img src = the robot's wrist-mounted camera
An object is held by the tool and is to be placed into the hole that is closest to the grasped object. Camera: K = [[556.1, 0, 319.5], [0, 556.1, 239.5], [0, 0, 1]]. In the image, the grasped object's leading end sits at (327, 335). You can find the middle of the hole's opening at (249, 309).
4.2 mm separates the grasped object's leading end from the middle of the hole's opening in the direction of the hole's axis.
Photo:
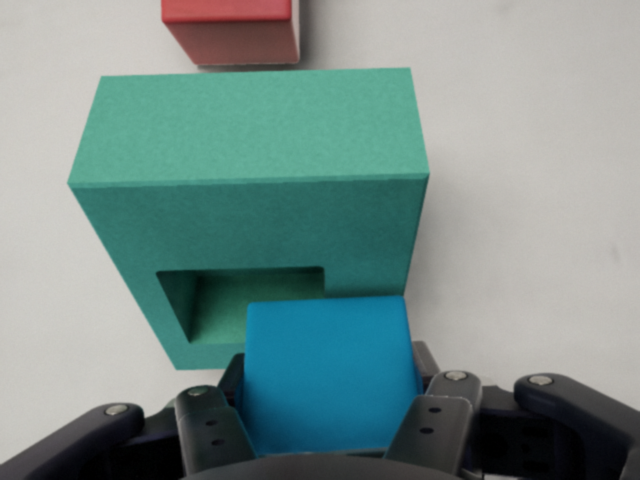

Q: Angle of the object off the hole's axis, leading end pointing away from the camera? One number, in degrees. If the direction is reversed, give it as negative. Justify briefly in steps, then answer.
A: If it were straight, the object would be seen about 64° from end-on
It's seen about 61° from end-on
Its back end leans 64 - 61 = 3° toward the camera, so its leading end points away from the camera
Answer: 3
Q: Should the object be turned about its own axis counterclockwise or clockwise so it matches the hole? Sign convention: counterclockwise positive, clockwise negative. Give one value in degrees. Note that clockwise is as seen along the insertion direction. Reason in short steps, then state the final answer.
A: Across its leading end, its midline runs from (256, 339) to (398, 332)
Matched to the hole, that would run from (256, 338) to (398, 332)
So it's rolled about 1° counterclockwise
Answer: -1
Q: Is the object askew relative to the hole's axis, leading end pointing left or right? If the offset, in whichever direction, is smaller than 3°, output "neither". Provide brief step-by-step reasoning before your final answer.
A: Leading end at (327, 335)
30 mm back along its center line: (331, 419)
If it were straight, that would be at (330, 421)
The difference has a component of 0.9 px right
At about 3.15 px/mm, that's 0.9 / 3.15 = 0.3 mm
Its back end leans asin(0.3 / 30) = 1° that way, so its leading end points left
Answer: neither
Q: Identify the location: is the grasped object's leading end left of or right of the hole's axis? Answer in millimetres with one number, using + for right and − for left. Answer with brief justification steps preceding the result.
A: Leading end at (327, 335), hole at (249, 309)
Gap along the axis ≈ 4.2 mm
Pushed straight in, it lands at (326, 324)
Its miss has a component of 77.4 px right
Scale that way ≈ 2.91 px/mm
Offset = 77.4 / 2.91 = 26.6 mm
Answer: 26.6
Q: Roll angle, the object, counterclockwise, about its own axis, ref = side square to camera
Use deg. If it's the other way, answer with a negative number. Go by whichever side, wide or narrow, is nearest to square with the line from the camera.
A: 0
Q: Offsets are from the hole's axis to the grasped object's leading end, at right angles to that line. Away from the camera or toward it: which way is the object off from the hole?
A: away
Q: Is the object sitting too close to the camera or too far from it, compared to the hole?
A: Too far
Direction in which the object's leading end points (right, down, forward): [-0.04, -0.78, 0.63]
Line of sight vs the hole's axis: 62°
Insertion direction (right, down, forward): [-0.02, -0.81, 0.58]
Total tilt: 4°
